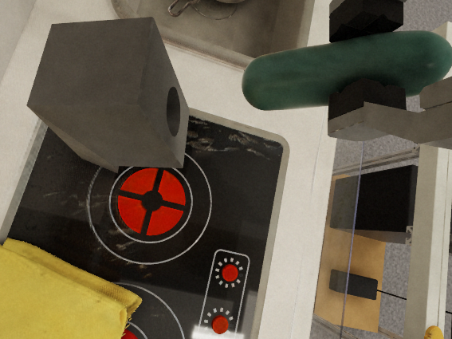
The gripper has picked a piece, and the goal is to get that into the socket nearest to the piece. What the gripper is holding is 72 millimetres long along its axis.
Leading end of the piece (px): [242, 85]
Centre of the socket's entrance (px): [173, 111]
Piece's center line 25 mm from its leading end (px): [302, 78]
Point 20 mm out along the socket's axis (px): [212, 111]
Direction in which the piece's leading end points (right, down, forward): [-0.91, -0.01, 0.41]
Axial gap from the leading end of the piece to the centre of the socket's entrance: 35 mm
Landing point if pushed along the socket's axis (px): [167, 87]

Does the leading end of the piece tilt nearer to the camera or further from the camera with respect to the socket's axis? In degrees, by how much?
Further, 13°

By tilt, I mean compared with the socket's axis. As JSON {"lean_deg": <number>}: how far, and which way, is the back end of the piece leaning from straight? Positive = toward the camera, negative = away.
{"lean_deg": 13}

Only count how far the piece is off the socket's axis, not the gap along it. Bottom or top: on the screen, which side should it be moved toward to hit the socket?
bottom

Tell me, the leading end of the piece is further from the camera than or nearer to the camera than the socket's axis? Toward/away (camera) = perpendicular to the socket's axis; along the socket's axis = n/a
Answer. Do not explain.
Nearer

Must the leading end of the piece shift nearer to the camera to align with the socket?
No

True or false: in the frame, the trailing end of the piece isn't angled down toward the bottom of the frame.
True

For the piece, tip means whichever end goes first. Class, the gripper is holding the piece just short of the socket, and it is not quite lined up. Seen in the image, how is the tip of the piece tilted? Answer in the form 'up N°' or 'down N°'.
down 5°
